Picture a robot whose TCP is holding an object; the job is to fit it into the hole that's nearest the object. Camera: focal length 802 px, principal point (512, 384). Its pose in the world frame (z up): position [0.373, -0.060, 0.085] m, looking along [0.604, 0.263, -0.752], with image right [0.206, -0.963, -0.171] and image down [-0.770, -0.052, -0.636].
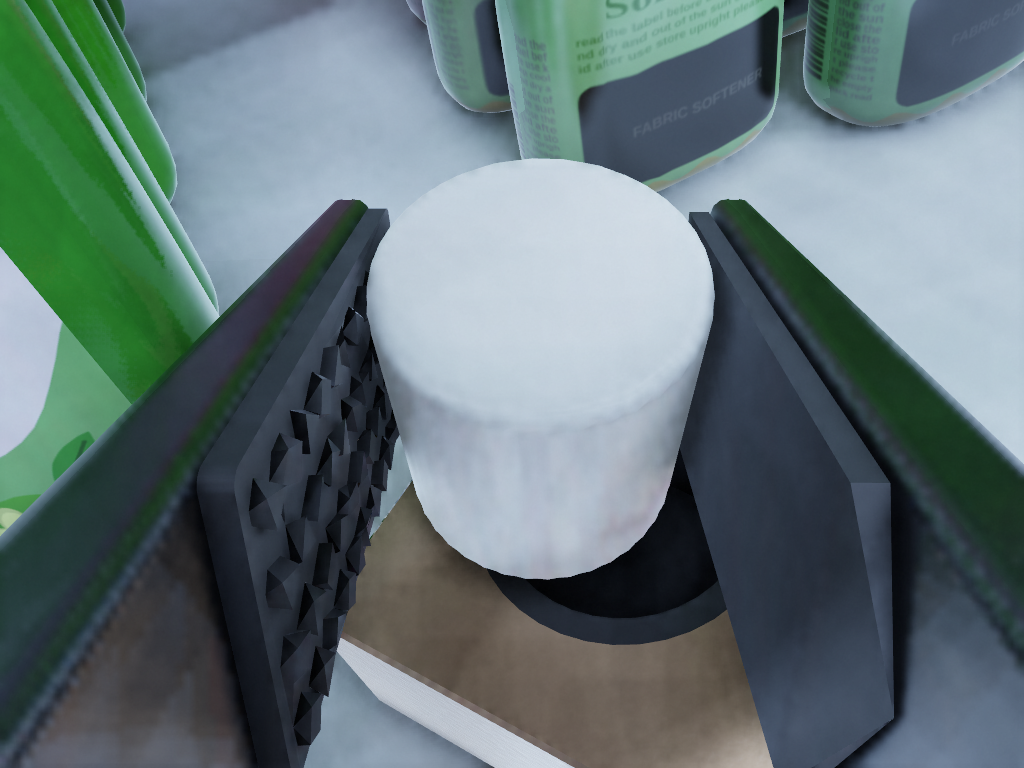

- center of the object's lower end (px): (541, 458)
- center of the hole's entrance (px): (619, 499)
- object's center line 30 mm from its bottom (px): (539, 300)
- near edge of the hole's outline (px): (646, 616)
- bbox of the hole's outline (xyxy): [497, 401, 749, 617]
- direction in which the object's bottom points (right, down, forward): [0.04, 0.55, 0.84]
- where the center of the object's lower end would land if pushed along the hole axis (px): (553, 506)
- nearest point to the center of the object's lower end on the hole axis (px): (613, 449)

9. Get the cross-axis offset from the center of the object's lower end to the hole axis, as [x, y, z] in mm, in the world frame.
[2.0, -8.4, 0.0]

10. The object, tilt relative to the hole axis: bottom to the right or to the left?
left

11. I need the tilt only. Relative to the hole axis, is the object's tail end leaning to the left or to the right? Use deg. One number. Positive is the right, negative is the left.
7

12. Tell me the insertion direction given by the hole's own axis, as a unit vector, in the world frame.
[0.00, 0.00, -1.00]

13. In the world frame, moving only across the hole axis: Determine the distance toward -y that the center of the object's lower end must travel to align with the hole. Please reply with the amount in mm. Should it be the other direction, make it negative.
8

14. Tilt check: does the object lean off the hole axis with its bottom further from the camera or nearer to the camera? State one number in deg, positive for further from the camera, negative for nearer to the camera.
8

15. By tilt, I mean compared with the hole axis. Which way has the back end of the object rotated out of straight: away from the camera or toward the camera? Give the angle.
Toward the camera, 8°
